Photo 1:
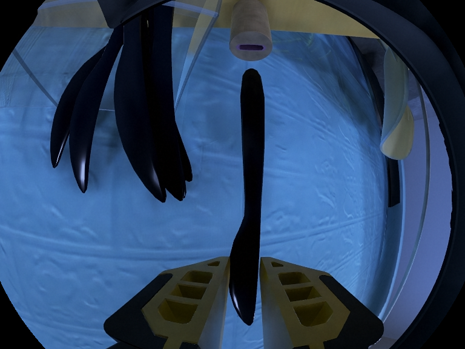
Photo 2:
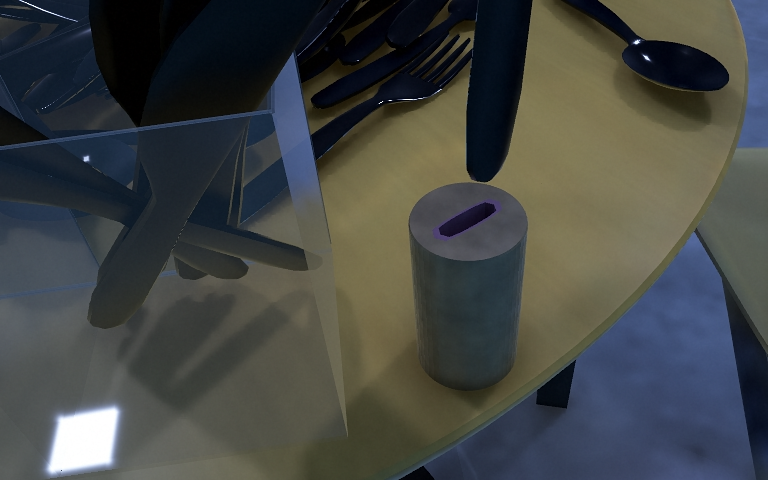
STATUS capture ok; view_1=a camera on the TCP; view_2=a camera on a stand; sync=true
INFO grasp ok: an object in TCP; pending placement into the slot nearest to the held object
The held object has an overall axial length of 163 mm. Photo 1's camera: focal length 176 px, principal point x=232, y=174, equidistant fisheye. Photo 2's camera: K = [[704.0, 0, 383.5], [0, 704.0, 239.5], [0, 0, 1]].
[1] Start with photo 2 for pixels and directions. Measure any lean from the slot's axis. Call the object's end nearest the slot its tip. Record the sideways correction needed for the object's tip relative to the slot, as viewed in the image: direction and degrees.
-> Right, 2.5°
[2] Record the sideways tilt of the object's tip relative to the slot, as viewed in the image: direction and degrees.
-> Left, 2.5°
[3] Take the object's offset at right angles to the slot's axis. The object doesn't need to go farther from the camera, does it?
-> Yes, it does.
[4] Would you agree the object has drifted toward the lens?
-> Yes
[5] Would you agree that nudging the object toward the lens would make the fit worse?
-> Yes
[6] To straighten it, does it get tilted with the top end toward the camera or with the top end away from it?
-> Top away
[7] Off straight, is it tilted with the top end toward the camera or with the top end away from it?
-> Top toward
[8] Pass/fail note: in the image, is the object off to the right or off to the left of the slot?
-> Off to the right
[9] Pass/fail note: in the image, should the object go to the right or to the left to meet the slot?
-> To the left
